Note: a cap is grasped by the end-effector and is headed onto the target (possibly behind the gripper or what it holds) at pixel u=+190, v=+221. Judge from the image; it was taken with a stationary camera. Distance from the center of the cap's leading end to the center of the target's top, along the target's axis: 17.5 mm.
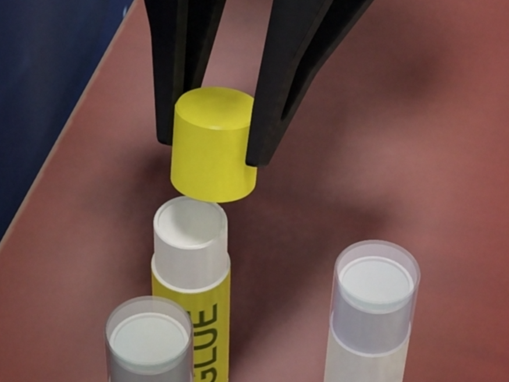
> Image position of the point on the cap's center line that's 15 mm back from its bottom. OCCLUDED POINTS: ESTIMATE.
(216,136)
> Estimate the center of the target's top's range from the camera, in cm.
44.9 cm
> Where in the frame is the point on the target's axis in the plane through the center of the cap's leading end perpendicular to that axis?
(190,180)
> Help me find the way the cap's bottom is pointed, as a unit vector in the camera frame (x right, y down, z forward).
[-0.09, 0.84, 0.53]
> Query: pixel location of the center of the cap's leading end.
(213,180)
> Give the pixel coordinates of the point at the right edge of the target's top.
(227,221)
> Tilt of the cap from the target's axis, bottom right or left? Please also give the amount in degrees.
3° left
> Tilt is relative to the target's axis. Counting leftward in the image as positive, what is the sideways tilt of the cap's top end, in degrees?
-3°
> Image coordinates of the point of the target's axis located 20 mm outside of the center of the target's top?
(190,174)
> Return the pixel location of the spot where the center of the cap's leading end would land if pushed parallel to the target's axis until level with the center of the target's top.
(212,220)
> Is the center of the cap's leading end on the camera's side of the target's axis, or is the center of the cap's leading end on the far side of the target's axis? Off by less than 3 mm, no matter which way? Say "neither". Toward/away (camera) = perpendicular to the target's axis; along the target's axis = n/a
neither
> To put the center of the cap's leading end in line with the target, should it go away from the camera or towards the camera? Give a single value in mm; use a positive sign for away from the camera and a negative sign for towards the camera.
-0.1
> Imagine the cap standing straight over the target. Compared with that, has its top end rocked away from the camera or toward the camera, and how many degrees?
Away from the camera, 14 degrees.
